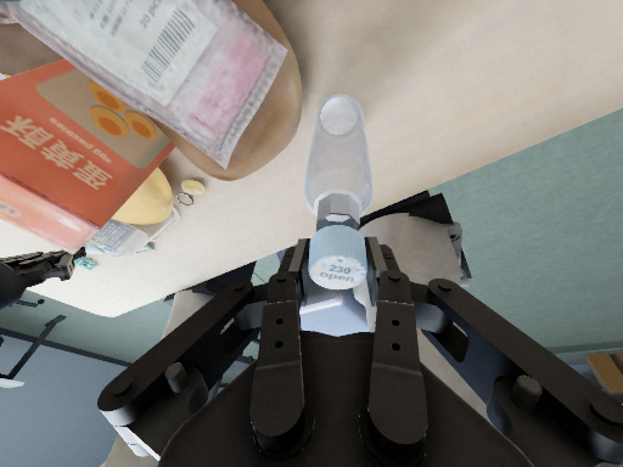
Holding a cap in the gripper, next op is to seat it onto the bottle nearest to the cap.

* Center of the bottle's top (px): [337, 228]
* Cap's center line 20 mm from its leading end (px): [337, 270]
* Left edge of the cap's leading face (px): [309, 244]
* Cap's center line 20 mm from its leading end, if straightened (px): [336, 272]
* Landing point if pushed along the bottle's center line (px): [337, 234]

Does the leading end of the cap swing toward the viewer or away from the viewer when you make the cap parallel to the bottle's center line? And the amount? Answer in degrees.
Toward, 4°

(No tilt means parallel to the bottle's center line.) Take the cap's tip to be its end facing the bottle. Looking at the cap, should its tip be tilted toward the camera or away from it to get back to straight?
toward

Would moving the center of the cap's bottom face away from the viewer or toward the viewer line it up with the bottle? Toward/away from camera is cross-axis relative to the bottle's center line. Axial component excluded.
Toward

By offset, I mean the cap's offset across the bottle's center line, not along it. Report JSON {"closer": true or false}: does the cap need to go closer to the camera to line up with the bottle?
{"closer": true}

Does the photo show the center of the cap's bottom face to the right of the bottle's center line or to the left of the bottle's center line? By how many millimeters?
Right, 0.1 mm

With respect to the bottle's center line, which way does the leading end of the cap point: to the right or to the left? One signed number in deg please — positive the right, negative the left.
-1
